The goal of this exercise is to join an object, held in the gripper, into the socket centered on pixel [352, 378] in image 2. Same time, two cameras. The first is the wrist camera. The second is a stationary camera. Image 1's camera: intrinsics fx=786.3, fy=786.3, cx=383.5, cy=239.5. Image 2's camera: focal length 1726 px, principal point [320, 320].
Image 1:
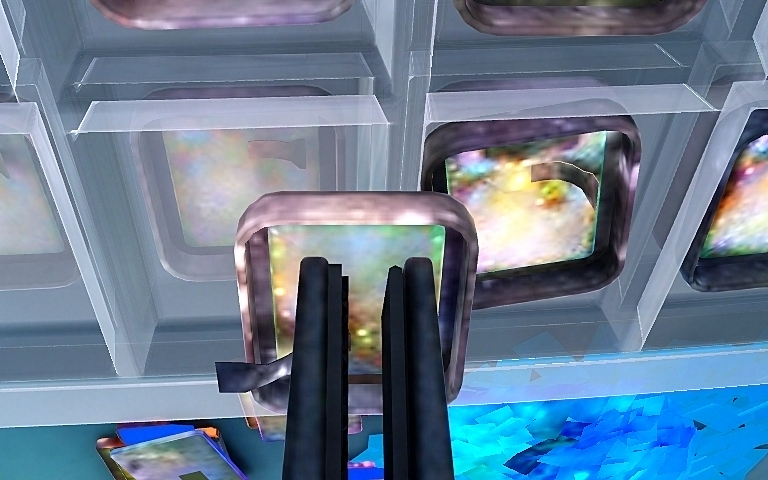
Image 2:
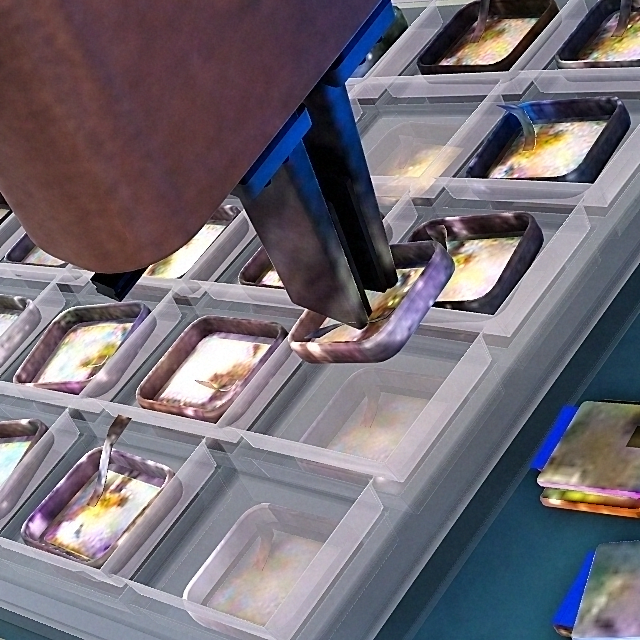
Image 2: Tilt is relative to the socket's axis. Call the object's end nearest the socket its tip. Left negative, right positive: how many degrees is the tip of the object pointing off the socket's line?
8°

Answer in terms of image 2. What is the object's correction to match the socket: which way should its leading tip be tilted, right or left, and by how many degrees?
Left, 8 degrees

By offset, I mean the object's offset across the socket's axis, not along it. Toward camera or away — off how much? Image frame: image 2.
10 mm away from the camera.

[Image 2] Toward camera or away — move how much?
10 mm toward the camera.

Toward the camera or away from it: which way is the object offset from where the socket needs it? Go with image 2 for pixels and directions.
Away

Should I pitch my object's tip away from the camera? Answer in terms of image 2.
Yes.

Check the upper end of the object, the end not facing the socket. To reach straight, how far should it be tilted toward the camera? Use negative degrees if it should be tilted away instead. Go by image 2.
6°

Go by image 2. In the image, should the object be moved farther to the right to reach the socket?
No
